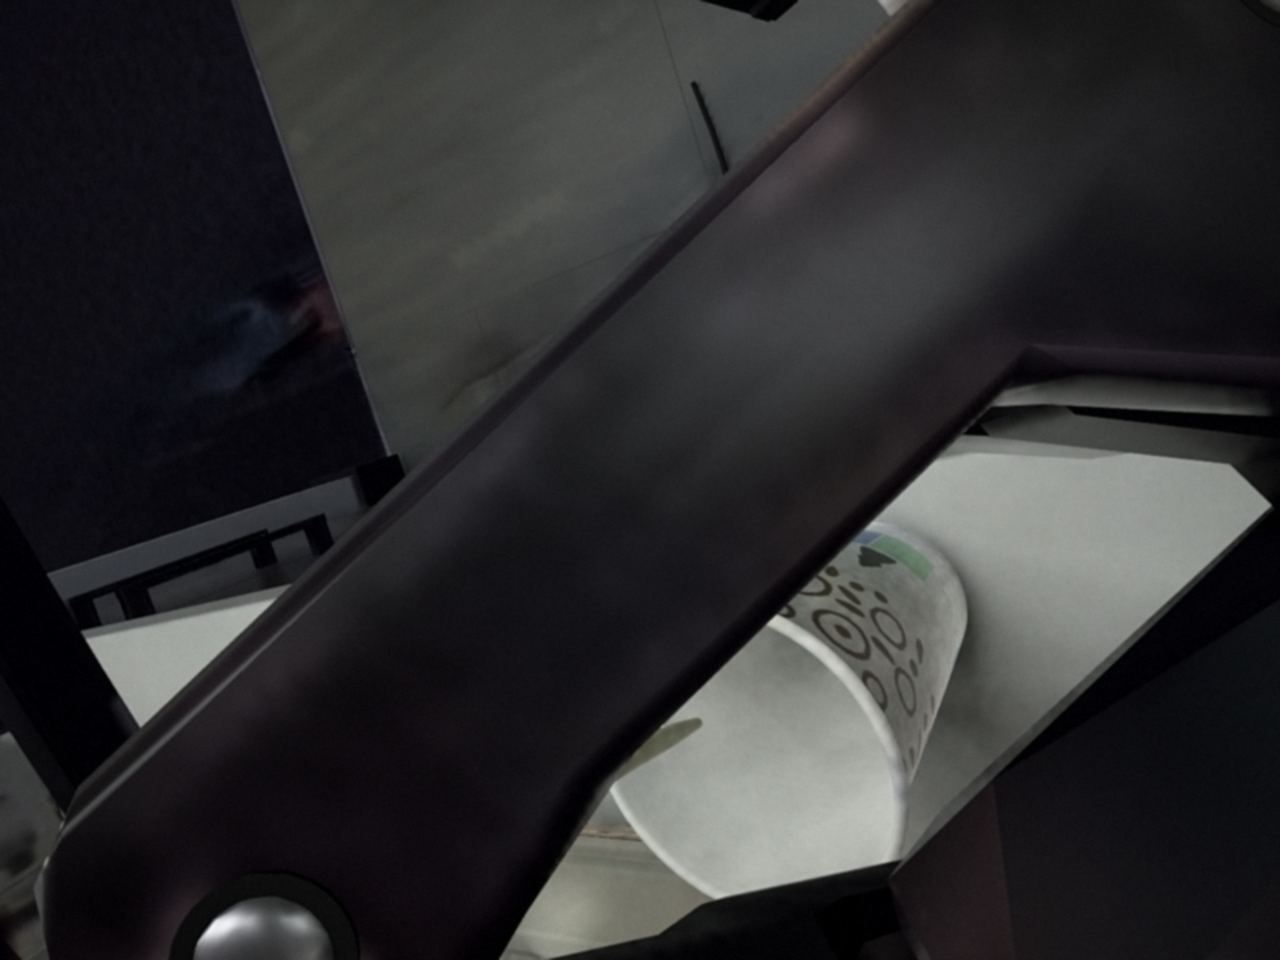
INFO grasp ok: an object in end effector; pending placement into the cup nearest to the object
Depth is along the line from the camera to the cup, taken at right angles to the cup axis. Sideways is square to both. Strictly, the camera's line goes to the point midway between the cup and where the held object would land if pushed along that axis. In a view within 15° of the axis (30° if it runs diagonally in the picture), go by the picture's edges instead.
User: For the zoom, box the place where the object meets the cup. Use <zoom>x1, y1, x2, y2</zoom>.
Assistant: <zoom>430, 320, 1070, 960</zoom>
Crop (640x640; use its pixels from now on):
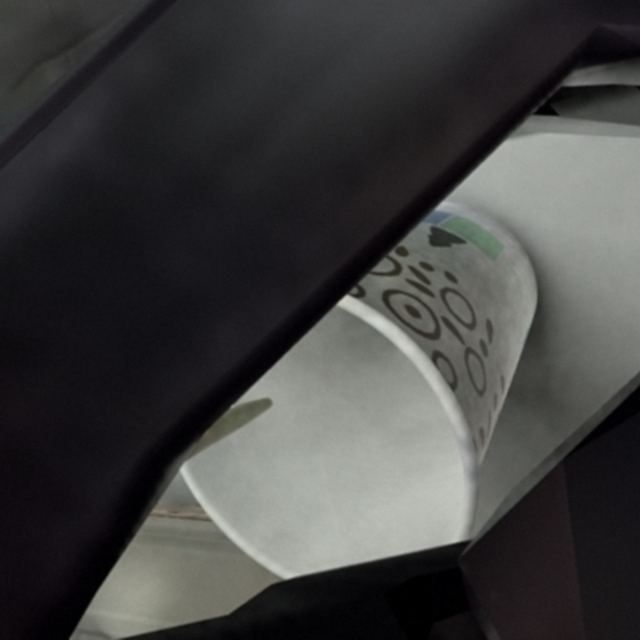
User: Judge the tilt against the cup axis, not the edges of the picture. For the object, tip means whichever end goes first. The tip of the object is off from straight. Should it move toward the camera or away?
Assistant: toward
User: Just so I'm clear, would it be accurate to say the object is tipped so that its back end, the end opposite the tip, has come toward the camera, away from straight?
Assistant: Yes
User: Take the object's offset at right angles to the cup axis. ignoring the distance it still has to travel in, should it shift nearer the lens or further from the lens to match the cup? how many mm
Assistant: further from the lens, 6 mm
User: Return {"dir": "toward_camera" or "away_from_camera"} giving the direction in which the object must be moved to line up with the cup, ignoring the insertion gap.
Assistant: {"dir": "away_from_camera"}
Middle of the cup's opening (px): (303, 444)
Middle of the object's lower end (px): (267, 402)
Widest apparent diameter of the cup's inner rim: 338 px
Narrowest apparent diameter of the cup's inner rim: 248 px
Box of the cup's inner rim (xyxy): [168, 293, 463, 590]
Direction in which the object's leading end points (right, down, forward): [0.30, 0.06, 0.95]
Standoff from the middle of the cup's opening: 5 mm
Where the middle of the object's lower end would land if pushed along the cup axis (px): (277, 393)
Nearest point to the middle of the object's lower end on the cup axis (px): (293, 455)
